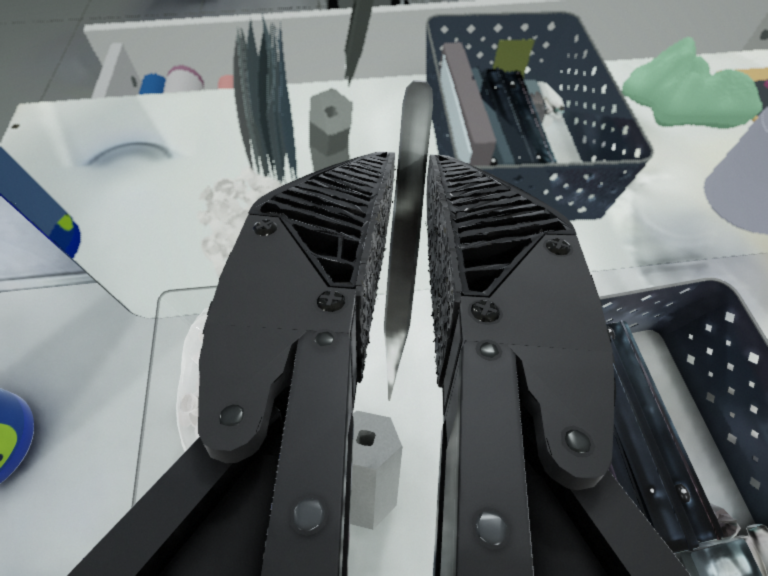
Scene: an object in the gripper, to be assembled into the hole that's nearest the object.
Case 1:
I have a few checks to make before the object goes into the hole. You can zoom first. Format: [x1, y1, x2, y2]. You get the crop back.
[300, 320, 460, 480]
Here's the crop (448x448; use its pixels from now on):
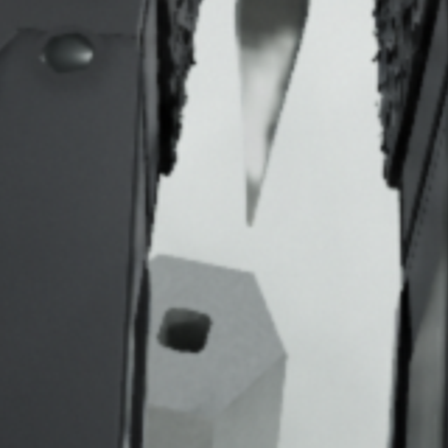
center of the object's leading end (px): [253, 210]
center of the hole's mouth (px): [184, 330]
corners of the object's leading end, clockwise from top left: [253, 194], [261, 196], [253, 227], [245, 225]
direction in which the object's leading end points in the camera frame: [-0.06, 0.85, 0.53]
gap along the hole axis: 32 mm
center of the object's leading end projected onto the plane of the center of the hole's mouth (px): [243, 350]
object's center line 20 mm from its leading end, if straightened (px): [260, 109]
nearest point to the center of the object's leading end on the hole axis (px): [189, 191]
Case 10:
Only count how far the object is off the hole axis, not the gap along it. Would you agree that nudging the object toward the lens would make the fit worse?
Yes
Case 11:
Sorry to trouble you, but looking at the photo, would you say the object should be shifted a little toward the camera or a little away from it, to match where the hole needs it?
away
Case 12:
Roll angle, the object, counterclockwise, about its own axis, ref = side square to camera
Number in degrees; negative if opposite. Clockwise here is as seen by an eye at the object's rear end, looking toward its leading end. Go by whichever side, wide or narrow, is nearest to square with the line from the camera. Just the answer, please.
-7
